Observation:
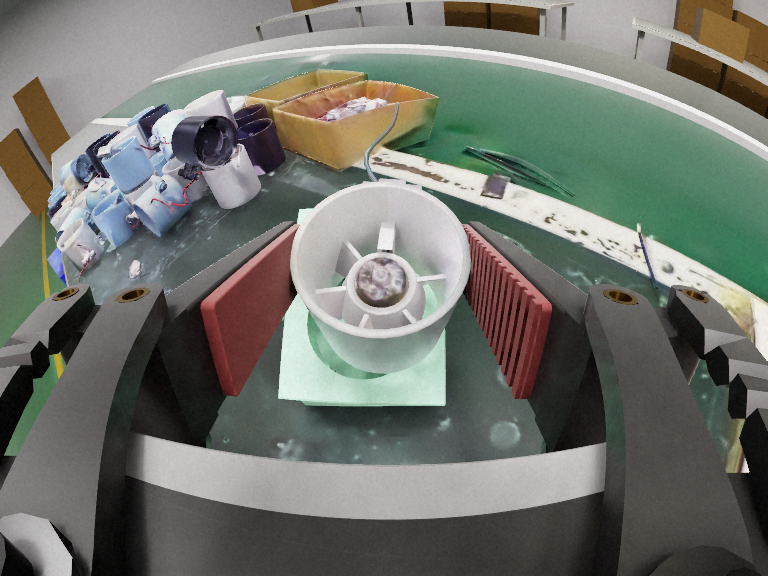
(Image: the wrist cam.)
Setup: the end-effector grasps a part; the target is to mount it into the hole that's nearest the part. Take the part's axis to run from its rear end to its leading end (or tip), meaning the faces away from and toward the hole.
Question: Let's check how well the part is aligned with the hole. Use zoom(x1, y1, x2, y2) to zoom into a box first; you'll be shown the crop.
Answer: zoom(260, 230, 510, 480)
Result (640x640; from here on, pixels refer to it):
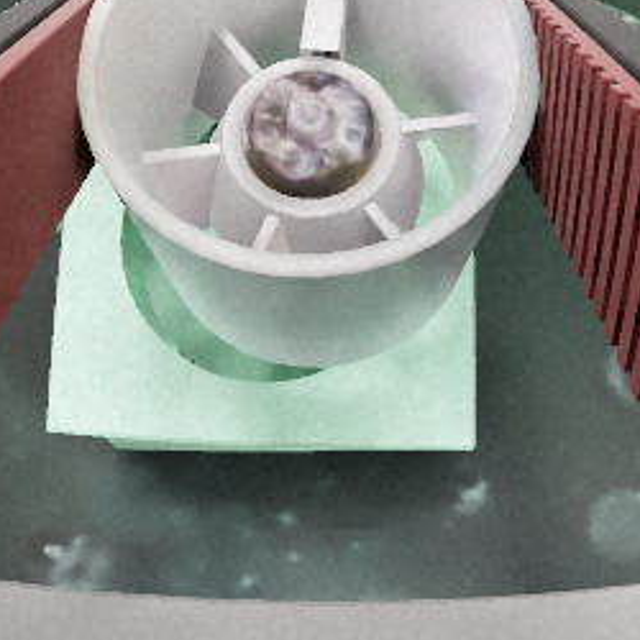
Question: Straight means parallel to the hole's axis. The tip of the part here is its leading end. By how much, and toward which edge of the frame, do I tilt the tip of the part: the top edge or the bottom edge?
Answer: 6° toward the top edge
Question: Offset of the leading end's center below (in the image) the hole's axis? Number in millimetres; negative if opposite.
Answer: -1
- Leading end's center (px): (314, 212)
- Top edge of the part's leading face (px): (314, 75)
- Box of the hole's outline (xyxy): [120, 96, 413, 382]
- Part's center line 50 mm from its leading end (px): (308, 69)
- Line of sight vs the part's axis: 21°
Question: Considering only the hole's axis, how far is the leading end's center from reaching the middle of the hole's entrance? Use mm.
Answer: Can't tell exactly when looking along the axis: probably 11 to 29 mm. A side view would help.
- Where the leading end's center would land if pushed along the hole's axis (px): (316, 231)
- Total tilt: 6°
